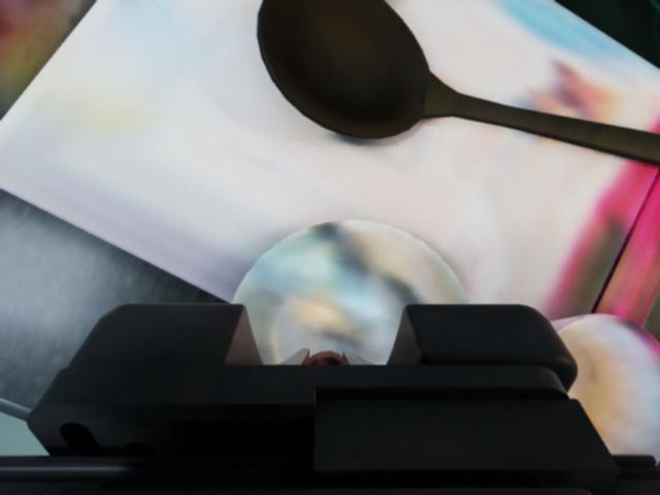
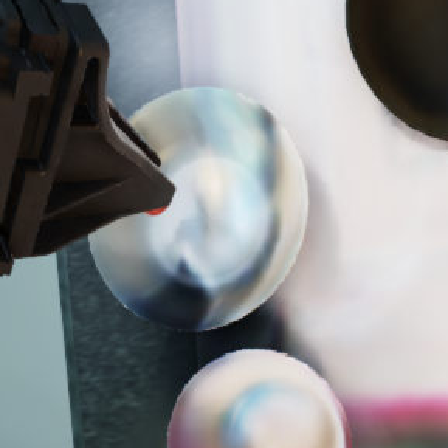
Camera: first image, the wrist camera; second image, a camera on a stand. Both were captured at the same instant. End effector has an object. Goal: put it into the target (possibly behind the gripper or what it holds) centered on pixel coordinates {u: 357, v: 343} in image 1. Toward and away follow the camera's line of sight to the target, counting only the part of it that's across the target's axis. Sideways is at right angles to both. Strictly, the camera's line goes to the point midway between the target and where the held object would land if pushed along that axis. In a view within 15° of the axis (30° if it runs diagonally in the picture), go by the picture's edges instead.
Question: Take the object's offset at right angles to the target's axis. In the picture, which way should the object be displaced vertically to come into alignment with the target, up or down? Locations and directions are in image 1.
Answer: Up
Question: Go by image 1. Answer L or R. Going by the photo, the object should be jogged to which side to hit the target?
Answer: R
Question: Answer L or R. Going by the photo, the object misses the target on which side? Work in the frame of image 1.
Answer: L
